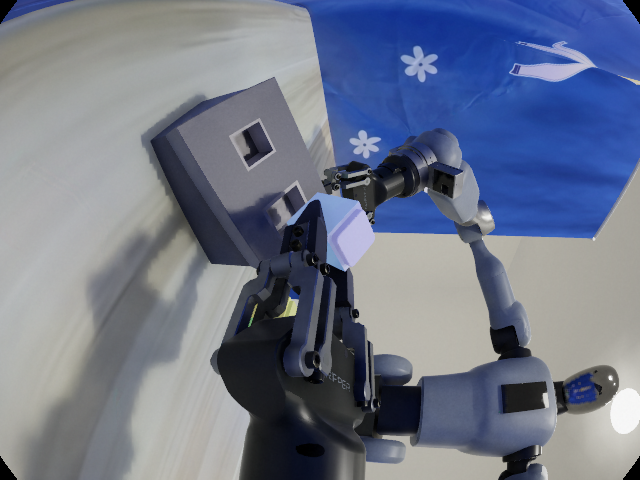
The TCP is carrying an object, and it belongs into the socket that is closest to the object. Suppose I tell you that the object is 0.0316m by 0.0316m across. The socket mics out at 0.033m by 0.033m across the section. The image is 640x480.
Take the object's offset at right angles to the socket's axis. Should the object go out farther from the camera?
No
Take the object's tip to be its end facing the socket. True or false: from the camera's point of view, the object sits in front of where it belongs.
False
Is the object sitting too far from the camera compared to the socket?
Yes
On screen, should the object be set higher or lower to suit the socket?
higher
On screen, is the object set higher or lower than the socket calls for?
lower
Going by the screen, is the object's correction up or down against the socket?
The correction is up on the screen.
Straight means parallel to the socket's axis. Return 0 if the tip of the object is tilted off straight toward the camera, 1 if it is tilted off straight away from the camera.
1
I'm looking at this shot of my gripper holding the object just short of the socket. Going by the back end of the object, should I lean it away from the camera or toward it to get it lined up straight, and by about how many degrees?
Away from the camera, 3°
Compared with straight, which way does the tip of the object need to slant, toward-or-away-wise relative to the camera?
Toward the camera
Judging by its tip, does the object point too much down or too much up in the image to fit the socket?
up
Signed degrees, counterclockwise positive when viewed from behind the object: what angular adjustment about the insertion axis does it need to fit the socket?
-5
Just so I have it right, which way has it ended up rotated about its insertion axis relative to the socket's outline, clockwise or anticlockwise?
Anticlockwise
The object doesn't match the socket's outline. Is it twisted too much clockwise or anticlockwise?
anticlockwise
